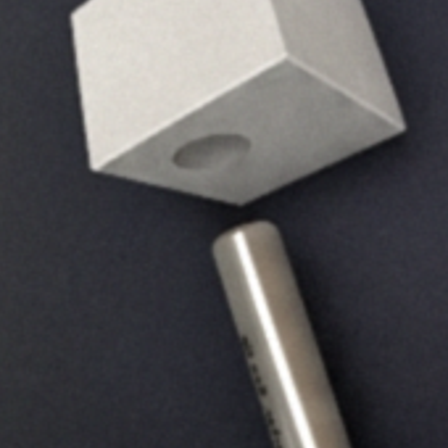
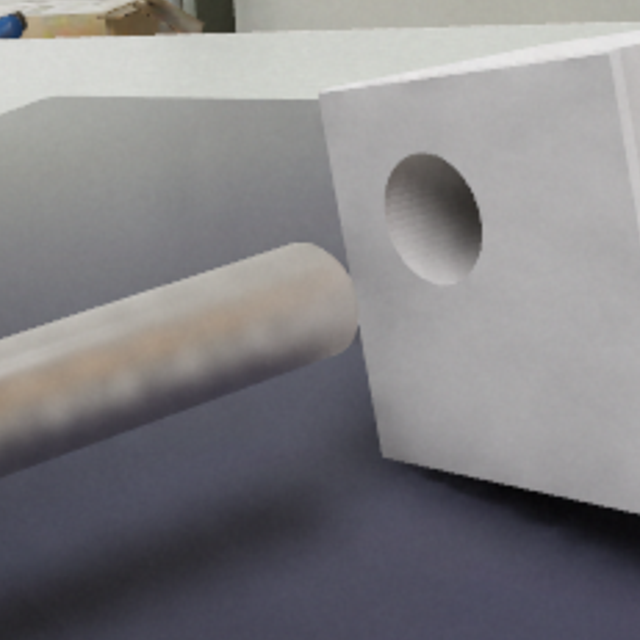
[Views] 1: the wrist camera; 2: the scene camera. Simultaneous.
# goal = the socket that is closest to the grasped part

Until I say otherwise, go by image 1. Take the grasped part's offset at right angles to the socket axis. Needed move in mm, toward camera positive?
4.3 mm
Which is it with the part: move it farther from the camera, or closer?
Move it closer to the camera, 4.3 mm.
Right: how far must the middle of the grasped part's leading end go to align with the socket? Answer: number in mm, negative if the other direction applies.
-2.0
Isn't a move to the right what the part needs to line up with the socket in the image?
No
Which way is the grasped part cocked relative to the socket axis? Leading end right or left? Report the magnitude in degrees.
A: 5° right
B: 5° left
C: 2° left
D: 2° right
B
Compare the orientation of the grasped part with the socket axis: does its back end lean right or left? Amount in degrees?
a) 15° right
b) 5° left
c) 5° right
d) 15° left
c
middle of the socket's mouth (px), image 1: (212, 152)
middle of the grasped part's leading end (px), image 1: (243, 233)
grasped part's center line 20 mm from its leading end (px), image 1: (282, 354)
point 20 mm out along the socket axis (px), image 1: (238, 273)
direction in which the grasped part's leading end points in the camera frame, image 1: [-0.30, -0.91, 0.28]
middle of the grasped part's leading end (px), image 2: (322, 296)
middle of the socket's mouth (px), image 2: (431, 218)
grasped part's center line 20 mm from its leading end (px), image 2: (146, 357)
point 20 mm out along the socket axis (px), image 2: (254, 262)
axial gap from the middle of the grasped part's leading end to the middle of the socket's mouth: 13.0 mm
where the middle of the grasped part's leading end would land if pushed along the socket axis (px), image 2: (434, 267)
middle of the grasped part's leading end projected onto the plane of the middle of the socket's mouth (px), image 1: (226, 160)
